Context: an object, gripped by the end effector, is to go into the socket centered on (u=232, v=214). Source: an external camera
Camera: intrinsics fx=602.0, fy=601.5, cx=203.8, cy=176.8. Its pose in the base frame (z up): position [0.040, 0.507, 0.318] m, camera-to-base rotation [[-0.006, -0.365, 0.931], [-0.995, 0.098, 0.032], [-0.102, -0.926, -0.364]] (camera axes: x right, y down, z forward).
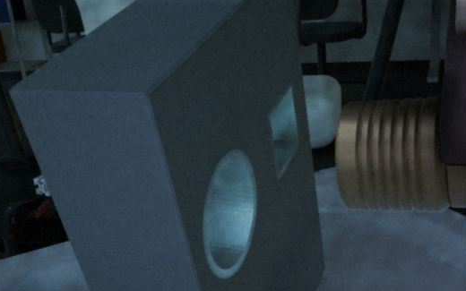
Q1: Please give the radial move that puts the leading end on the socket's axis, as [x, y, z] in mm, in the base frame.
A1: [-3.9, 1.9, -18.1]

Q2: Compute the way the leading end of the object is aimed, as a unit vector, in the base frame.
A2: [0.43, 0.90, -0.08]

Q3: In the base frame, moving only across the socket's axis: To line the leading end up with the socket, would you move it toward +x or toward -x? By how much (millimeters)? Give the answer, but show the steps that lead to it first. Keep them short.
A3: Move toward the bottom of the picture ≈ 18.2 mm, along [-0.37, 0.19, -0.91]
Move away from the viewer ≈ 3.5 mm, along [0.81, -0.41, -0.41]
x: 18.2 × -0.37 + 3.5 × 0.81 = -3.9 mm
Final answer: 3.9 mm -x

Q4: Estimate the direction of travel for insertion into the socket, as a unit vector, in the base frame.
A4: [0.45, 0.89, 0.00]

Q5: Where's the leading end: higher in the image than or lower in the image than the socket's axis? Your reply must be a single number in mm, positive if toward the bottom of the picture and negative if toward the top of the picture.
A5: -18.2

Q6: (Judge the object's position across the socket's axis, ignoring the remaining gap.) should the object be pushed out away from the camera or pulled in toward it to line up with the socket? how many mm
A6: pushed out away from the camera, 3.5 mm
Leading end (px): [349, 156]
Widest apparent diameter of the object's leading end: 108 px
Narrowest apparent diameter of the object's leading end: 27 px
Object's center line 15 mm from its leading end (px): [410, 154]
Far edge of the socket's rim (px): [253, 213]
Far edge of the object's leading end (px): [361, 160]
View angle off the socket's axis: 66°
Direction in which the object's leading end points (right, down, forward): [-0.89, 0.01, 0.46]
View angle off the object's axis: 76°
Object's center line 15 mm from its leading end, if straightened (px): [410, 160]
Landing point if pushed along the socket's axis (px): [233, 149]
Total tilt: 5°
